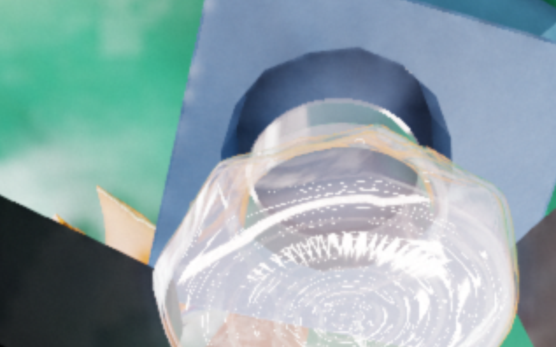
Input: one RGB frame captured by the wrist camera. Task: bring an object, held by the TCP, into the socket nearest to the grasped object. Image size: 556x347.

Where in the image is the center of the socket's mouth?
(339, 164)
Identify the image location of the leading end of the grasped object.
(336, 175)
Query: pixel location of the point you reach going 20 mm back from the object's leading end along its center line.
(340, 233)
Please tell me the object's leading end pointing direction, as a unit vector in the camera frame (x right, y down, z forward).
[-0.10, -0.51, 0.85]
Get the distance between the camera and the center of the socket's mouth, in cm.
13.8 cm
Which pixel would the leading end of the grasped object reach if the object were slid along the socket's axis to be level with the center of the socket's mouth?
(335, 165)
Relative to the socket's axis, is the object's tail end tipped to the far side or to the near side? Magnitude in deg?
Far side, 18 deg
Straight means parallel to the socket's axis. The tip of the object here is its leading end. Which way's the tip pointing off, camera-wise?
Toward the camera.
